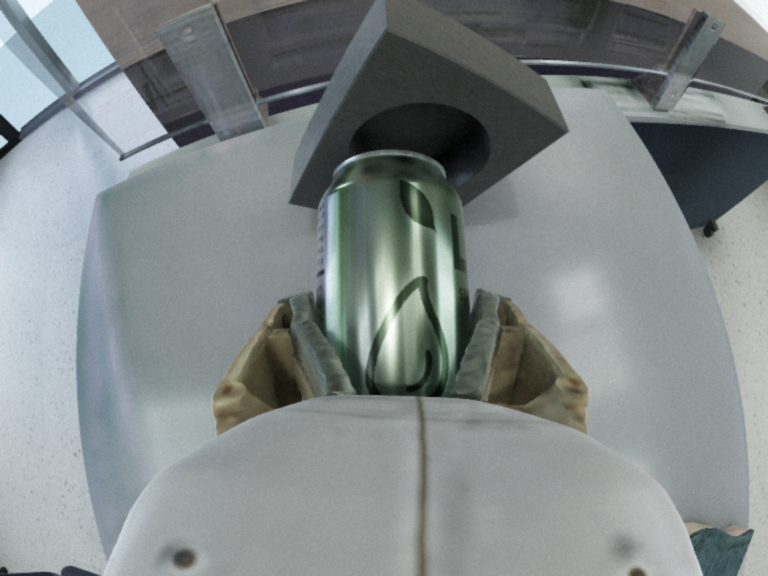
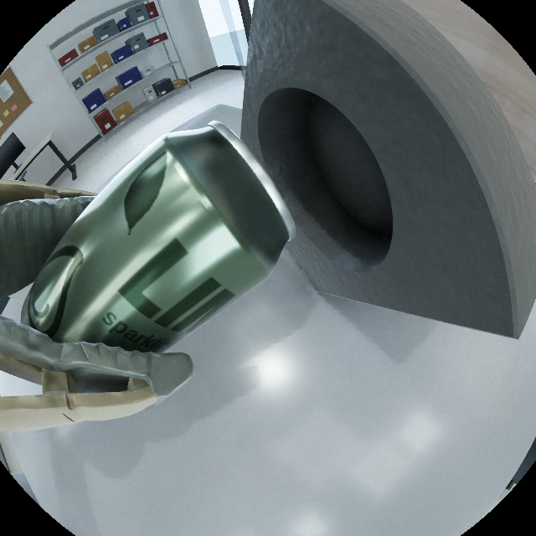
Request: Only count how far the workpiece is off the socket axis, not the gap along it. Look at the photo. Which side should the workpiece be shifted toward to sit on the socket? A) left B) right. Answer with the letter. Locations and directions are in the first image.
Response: B
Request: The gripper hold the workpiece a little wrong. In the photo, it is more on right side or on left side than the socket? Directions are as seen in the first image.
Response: Left side
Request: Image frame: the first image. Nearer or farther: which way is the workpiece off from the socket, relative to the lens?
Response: Nearer
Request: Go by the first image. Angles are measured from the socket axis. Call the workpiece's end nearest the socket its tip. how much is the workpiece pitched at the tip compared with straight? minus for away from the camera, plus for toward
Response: +9°
